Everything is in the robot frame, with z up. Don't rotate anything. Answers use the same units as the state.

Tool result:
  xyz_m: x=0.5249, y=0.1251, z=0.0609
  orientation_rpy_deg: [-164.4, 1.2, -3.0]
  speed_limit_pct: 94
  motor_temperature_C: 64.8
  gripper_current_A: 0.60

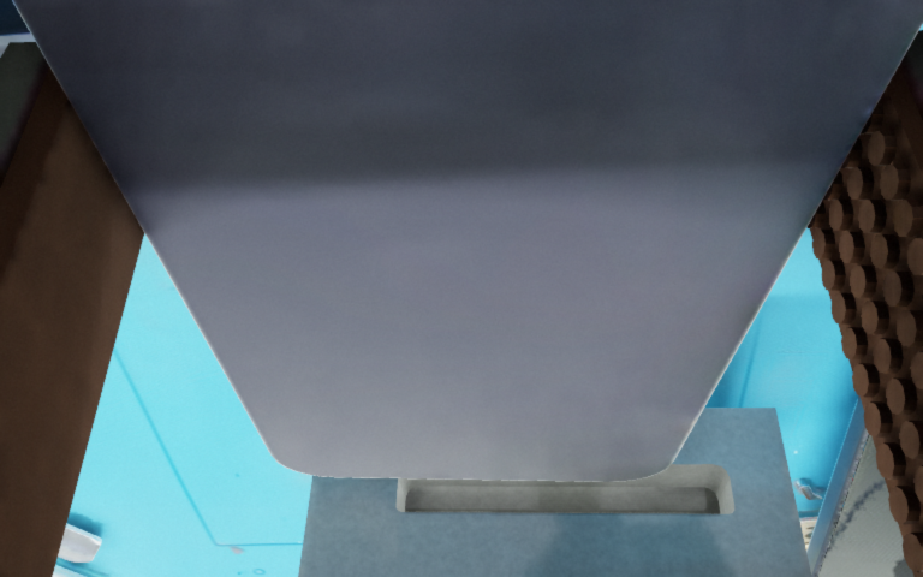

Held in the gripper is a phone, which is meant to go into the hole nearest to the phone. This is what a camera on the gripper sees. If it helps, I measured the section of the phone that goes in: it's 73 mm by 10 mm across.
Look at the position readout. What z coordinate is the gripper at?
0.0609
